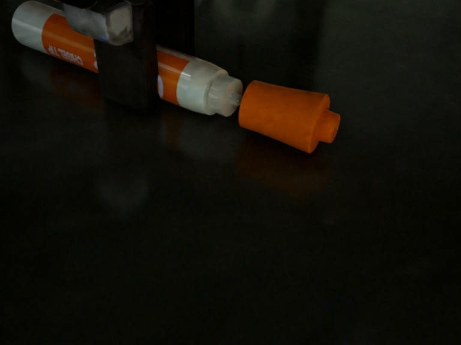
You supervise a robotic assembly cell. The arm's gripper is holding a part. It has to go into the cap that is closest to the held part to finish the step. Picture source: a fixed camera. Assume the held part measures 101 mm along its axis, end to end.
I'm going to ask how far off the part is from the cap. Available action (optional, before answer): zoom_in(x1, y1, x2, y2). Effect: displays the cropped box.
zoom_in(100, 0, 290, 190)
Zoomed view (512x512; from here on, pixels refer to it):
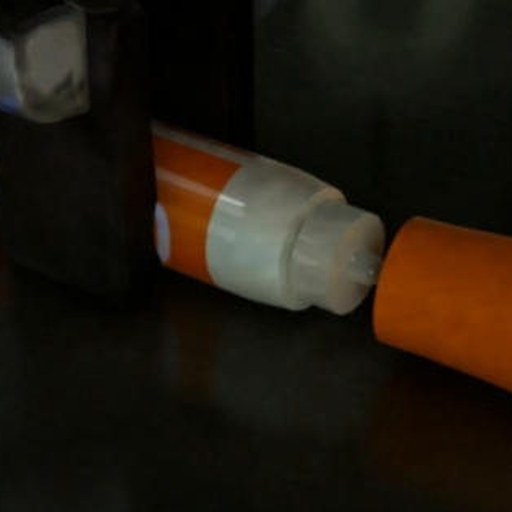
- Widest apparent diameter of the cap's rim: 117 px
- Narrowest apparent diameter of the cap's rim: 37 px
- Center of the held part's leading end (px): (383, 274)
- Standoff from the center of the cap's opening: 2.2 mm
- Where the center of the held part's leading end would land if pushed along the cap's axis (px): (401, 279)
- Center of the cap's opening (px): (400, 280)
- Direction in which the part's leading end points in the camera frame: [0.83, 0.37, -0.41]
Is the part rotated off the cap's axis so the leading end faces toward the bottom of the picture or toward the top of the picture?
Down
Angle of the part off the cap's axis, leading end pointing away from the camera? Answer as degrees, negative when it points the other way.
-7
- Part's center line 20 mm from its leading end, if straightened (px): (236, 232)
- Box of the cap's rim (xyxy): [375, 222, 424, 336]
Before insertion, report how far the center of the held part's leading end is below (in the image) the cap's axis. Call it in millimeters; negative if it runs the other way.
-0.1
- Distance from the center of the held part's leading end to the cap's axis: 0.1 mm
